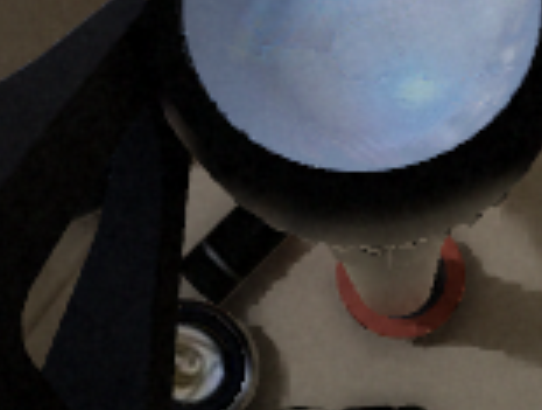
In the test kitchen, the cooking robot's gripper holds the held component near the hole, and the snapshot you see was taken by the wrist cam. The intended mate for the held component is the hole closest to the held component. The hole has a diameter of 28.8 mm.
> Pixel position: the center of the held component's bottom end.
(394, 279)
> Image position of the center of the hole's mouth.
(400, 274)
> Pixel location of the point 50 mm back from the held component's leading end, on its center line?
(391, 261)
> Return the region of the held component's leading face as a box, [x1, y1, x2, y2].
[355, 242, 432, 317]
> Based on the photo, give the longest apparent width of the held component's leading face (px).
77 px
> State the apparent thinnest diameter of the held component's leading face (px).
74 px
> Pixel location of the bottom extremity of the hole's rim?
(400, 313)
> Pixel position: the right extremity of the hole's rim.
(440, 275)
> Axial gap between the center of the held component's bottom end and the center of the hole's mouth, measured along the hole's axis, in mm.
Can't tell exactly when looking along the axis: about 0 to 8 mm. A side view would settle it.
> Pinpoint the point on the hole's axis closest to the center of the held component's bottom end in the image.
(401, 274)
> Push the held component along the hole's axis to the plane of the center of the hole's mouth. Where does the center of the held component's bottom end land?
(394, 280)
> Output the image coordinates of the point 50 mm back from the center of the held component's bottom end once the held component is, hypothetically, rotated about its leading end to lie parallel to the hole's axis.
(395, 264)
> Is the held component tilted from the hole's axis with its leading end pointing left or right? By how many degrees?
right, 1°
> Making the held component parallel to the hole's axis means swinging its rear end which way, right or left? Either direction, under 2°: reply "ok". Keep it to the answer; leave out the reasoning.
ok
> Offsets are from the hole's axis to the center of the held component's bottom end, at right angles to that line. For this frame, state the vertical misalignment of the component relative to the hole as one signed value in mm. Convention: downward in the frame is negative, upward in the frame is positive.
-2.2 mm
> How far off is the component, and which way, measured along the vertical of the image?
2.2 mm toward the bottom
